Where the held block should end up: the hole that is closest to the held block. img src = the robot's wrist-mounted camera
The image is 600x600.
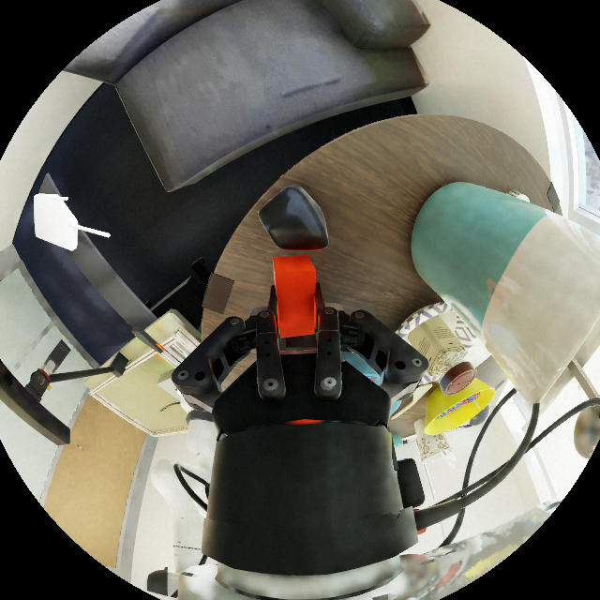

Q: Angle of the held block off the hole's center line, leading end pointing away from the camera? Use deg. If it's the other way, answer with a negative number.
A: 0

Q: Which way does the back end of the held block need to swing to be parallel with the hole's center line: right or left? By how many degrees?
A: 3° right

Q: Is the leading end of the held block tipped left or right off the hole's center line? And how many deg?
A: 3° right

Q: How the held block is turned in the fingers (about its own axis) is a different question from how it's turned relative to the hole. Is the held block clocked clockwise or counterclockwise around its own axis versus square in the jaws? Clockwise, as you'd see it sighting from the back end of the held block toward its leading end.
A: Counterclockwise
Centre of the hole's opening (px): [301, 335]
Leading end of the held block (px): [295, 325]
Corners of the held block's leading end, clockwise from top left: [277, 317], [307, 313], [314, 334], [280, 338]
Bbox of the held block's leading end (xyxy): [277, 313, 314, 338]
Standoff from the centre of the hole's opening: 10.7 mm
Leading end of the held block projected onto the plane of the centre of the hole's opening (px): [294, 334]
